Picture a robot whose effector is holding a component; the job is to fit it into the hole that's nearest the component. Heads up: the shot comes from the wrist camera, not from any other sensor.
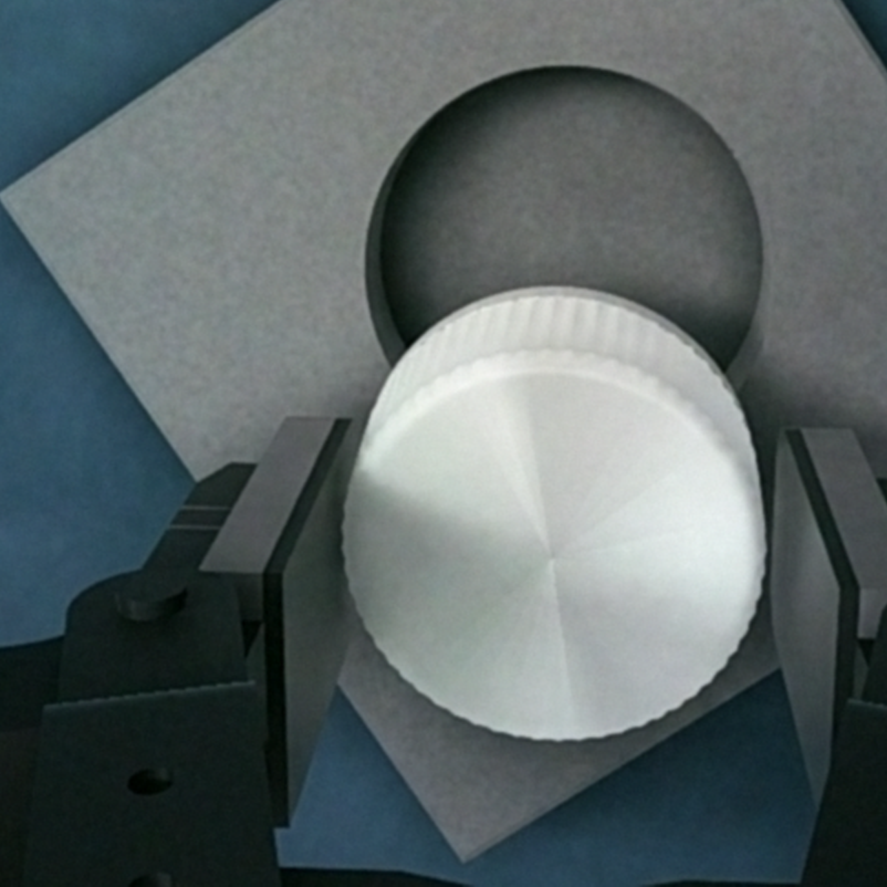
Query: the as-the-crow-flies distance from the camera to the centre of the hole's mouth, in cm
16.5 cm
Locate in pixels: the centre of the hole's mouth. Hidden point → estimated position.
(568, 273)
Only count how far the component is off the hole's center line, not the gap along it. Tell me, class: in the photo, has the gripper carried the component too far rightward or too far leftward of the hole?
It has carried it too far leftward.
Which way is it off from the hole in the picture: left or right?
Left
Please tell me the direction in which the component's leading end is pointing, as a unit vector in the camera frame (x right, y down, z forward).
[0.04, -0.25, 0.97]
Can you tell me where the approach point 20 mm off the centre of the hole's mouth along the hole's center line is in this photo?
(564, 306)
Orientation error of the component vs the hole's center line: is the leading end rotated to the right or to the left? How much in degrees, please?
right, 0.2°
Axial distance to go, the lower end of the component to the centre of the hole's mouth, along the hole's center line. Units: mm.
Can't tell exactly when looking along the axis: roughly 0 to 11 mm. A side view would settle it.
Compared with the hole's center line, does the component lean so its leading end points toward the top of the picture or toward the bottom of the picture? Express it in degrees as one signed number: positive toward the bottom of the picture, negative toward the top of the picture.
-8.6
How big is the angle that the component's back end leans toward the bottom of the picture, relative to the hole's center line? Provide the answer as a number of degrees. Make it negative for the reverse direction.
+8.6
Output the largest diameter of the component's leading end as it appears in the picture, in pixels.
388 px
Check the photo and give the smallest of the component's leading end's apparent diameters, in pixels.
358 px
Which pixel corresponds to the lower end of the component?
(559, 471)
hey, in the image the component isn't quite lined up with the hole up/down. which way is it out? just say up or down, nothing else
down
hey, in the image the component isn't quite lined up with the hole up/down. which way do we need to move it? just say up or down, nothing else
up
